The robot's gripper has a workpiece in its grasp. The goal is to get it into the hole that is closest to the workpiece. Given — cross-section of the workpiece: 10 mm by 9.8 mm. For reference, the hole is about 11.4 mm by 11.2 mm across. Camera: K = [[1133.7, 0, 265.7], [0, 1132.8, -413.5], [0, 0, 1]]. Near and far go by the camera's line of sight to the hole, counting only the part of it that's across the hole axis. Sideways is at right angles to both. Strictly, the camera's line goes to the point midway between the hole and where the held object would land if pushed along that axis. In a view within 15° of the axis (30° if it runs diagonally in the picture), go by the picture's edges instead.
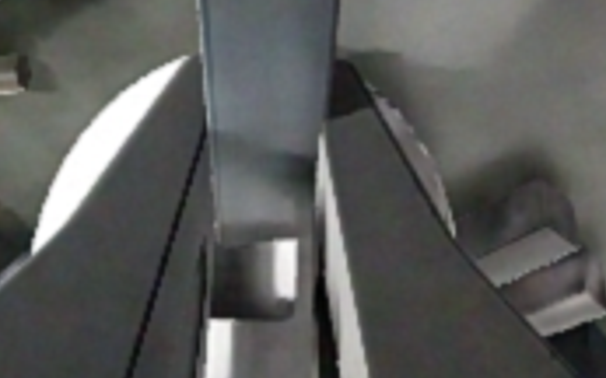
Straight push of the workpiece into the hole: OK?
No. Tilt the workpiece's back end 6° to the left, pivoting on its leading end. Roll it 9° clockwise, as seen from its back end. Shift the workpiece 4 mm to the left and 3 mm toward the viewer. Then guide it straight in.

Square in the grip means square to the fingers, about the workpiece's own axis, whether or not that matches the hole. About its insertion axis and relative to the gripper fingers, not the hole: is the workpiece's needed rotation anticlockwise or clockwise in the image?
clockwise

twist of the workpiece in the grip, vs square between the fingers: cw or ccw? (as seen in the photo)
ccw
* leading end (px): (262, 189)
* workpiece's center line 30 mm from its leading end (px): (262, 60)
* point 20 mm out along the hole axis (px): (213, 186)
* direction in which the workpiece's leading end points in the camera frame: [0.00, 0.72, 0.69]
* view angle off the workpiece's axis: 18°
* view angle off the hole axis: 17°
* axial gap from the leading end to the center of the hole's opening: 4 mm
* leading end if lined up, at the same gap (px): (234, 241)
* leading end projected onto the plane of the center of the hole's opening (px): (266, 204)
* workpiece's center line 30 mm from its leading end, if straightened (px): (223, 64)
